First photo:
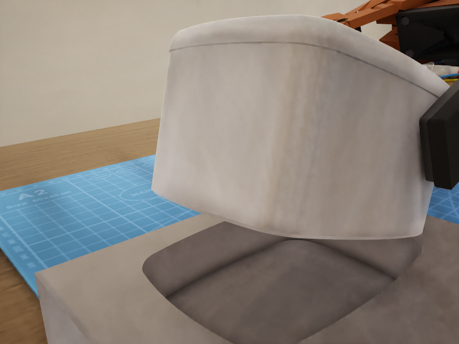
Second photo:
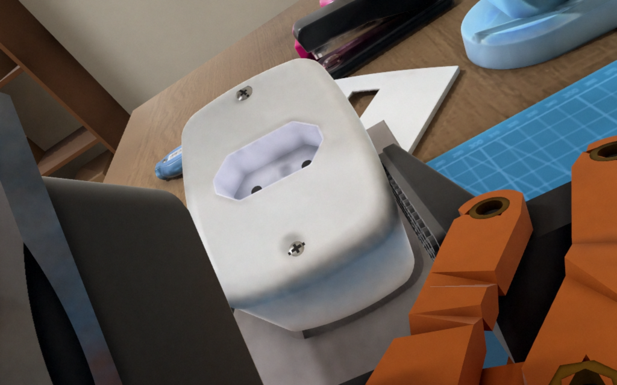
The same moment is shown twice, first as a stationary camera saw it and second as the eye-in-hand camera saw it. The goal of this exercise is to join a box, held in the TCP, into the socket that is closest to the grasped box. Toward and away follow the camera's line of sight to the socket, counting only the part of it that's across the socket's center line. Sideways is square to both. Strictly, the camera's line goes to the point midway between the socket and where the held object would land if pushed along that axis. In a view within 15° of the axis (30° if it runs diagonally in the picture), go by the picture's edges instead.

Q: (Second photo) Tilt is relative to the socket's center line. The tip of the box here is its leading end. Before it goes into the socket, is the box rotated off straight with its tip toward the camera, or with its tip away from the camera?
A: It's rotated with its tip away from the camera.

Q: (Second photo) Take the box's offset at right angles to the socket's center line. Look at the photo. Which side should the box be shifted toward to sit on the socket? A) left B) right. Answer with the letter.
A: B

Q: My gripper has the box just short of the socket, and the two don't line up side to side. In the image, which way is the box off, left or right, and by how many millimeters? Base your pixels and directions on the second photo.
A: Left, 0.9 mm

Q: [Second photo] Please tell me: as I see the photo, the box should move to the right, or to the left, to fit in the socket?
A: To the right

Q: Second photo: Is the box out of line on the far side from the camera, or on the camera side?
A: On the camera side, 1.3 mm.
